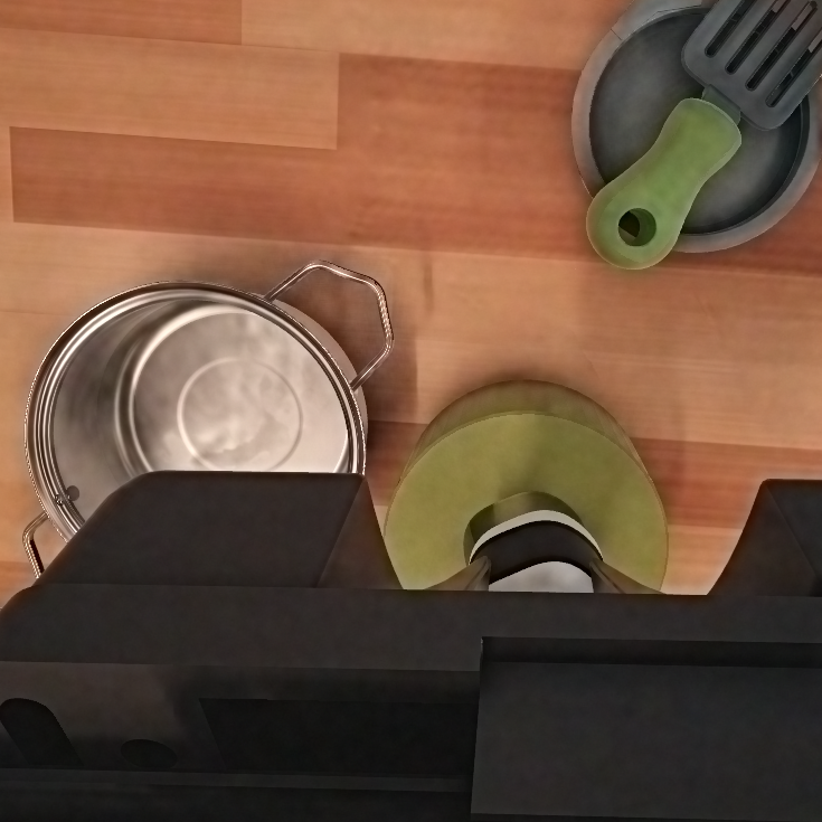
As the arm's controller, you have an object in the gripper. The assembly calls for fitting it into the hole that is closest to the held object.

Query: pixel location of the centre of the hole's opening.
[525, 550]
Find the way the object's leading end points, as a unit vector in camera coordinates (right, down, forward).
[0.00, -0.13, 0.99]
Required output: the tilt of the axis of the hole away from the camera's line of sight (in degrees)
29
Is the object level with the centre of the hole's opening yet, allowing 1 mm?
no
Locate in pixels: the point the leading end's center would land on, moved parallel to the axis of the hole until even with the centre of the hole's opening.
[534, 541]
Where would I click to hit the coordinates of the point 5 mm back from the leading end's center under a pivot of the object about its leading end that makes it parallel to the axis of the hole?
[536, 579]
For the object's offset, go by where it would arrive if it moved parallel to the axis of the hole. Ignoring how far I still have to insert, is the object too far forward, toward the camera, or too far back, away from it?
It's too far forward.
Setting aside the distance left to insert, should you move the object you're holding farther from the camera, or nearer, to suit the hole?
Farther
